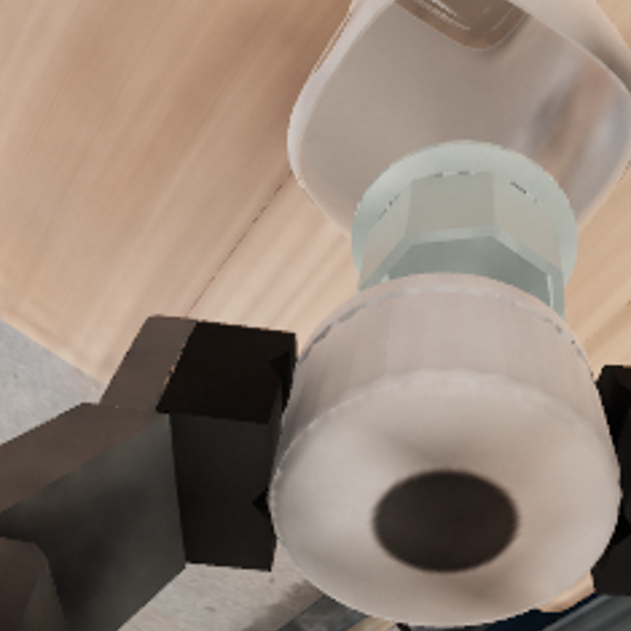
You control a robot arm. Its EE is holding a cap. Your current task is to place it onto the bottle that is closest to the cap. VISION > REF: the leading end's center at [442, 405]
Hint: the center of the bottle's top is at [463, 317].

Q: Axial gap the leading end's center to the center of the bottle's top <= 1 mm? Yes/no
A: No
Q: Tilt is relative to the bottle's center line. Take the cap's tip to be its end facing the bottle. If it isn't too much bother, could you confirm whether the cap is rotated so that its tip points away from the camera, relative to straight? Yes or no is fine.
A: Yes
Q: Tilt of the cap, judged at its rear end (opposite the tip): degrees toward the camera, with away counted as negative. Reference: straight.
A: 6°
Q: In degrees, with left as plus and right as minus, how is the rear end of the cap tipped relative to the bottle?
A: -2°
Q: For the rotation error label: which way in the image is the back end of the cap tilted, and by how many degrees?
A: Right, 2°
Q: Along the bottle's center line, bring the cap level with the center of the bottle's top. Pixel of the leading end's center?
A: [446, 312]
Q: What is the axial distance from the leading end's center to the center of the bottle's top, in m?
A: 0.0163
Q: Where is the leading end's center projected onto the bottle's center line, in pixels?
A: [462, 410]
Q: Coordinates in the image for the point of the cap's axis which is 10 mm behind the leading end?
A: [444, 468]
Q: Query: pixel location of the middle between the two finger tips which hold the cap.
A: [443, 395]
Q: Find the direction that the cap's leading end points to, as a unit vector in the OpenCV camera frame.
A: [-0.05, -0.49, 0.87]
